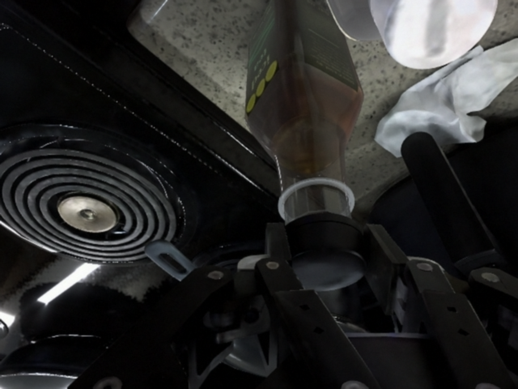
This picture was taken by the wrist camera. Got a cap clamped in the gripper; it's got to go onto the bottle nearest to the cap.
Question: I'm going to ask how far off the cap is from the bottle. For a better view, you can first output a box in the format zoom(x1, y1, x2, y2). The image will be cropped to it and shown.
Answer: zoom(260, 160, 390, 290)
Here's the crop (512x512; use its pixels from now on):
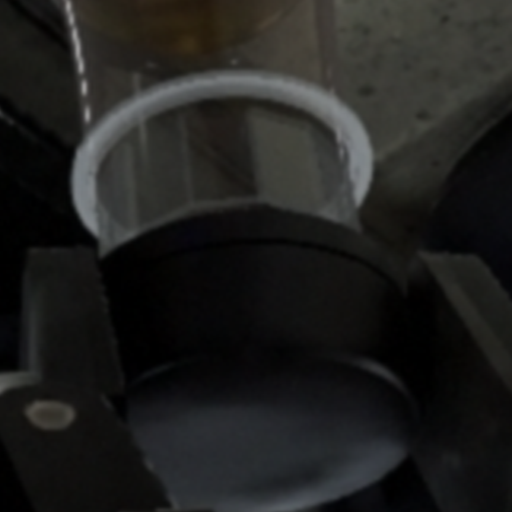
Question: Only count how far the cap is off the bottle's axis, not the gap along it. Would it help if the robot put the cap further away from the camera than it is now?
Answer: Yes
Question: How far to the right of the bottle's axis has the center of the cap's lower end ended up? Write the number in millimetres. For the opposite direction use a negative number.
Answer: 0
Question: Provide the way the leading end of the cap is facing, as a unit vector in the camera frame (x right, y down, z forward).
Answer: [-0.01, -0.75, 0.66]
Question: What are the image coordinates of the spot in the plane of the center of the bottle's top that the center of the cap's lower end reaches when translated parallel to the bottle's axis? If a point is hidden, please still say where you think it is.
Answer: (226, 248)
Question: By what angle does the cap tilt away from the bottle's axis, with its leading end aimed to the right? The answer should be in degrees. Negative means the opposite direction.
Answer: -0.3
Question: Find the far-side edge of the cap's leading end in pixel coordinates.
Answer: (244, 391)
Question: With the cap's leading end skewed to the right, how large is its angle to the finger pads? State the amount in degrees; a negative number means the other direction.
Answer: -0.1
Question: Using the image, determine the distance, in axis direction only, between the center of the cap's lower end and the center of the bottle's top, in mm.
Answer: 9 mm
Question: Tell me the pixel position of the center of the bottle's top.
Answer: (232, 280)
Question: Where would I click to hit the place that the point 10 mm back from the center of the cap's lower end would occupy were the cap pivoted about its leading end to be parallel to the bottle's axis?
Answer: (242, 378)
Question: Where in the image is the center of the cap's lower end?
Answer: (233, 305)
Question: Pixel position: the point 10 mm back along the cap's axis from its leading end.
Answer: (243, 379)
